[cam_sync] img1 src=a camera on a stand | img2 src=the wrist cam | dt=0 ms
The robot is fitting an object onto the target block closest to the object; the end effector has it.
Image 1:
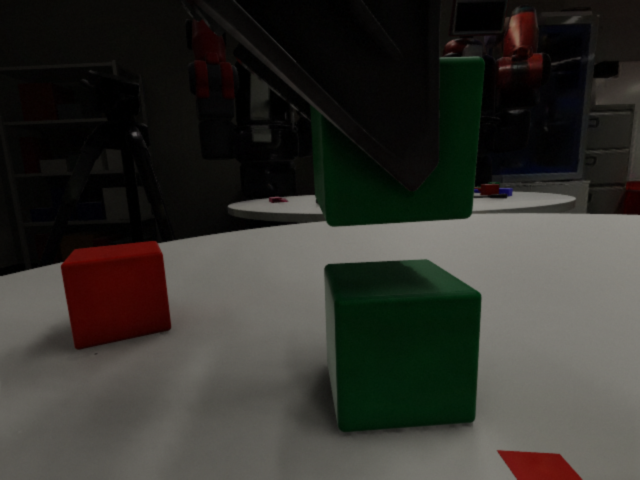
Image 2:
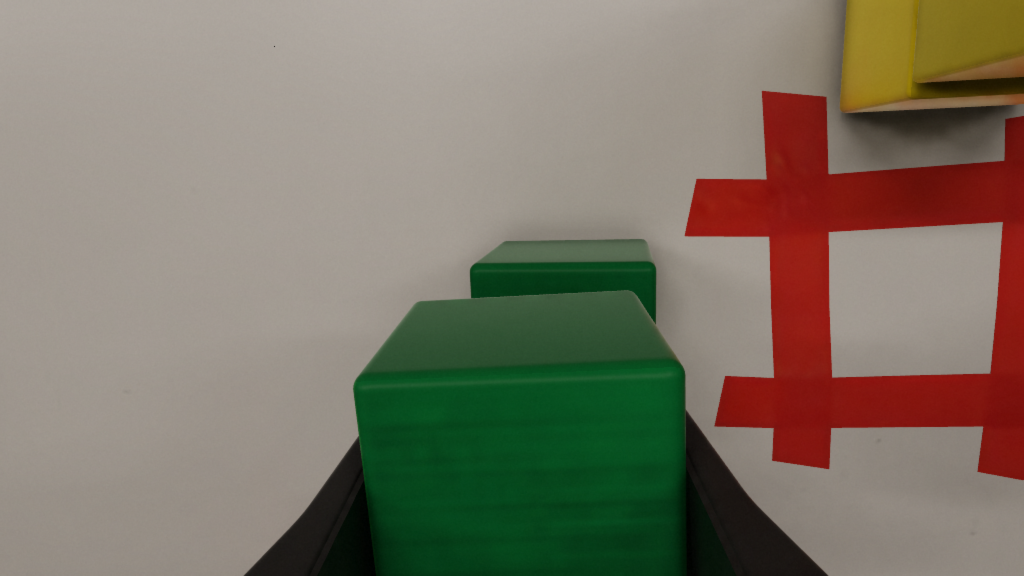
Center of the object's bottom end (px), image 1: (382, 208)
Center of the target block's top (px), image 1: (390, 274)
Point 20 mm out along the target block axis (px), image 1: (390, 224)
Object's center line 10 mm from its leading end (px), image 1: (382, 182)
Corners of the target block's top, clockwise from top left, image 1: (324, 263), (428, 257), (482, 290), (335, 298)
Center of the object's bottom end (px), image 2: (529, 397)
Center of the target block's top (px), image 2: (561, 355)
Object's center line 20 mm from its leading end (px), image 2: (528, 436)
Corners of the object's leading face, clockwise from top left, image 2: (413, 300), (635, 288), (639, 490), (432, 498)
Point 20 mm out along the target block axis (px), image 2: (553, 381)
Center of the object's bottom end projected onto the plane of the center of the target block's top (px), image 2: (543, 362)
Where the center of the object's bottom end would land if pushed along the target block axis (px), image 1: (382, 271)
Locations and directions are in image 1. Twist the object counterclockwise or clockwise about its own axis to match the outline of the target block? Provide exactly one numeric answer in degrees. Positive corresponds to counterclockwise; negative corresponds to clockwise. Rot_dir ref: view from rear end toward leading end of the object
-1
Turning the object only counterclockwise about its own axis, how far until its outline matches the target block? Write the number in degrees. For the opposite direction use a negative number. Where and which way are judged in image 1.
-1
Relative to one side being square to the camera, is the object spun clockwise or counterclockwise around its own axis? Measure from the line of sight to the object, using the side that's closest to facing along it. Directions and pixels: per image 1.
Counterclockwise
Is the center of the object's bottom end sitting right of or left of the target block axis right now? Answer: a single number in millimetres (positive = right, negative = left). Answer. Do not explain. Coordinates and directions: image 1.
-3.1
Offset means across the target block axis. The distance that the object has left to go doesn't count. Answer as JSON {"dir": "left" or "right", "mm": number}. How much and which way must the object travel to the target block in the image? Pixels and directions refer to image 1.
{"dir": "right", "mm": 3.1}
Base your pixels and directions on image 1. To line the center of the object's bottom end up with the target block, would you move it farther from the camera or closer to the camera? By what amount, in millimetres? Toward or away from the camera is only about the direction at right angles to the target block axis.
4.2 mm closer
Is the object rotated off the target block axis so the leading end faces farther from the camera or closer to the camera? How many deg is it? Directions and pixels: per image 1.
8° farther
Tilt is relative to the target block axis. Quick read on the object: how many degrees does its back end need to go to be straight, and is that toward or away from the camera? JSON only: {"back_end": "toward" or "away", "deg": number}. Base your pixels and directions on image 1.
{"back_end": "away", "deg": 8}
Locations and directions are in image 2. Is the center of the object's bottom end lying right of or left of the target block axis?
Left
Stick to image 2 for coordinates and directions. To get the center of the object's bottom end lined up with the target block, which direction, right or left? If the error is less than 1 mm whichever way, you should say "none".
Right
